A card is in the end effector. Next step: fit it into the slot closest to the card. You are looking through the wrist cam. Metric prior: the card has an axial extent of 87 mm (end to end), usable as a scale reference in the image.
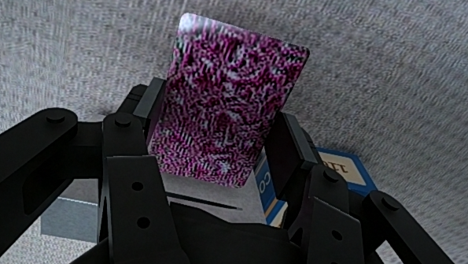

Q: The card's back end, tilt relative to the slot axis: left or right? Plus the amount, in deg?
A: Left, 1 degree
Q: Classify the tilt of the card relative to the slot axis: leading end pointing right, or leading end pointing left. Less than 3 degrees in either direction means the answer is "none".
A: none
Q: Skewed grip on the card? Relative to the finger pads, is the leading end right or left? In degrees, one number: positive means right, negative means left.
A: 0
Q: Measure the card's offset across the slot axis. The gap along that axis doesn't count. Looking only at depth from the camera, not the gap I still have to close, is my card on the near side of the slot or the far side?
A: It's on the far side.
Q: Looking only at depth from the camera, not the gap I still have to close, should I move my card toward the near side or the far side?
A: Toward the near side.
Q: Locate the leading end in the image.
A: (195, 179)
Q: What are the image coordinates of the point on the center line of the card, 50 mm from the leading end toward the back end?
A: (221, 105)
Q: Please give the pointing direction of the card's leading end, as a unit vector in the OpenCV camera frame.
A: [-0.26, 0.84, 0.47]
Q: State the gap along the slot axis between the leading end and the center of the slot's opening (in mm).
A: 7.9 mm
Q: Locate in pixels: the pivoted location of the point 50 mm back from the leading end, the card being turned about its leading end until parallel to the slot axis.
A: (223, 105)
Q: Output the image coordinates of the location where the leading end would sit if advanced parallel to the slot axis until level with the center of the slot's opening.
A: (191, 188)
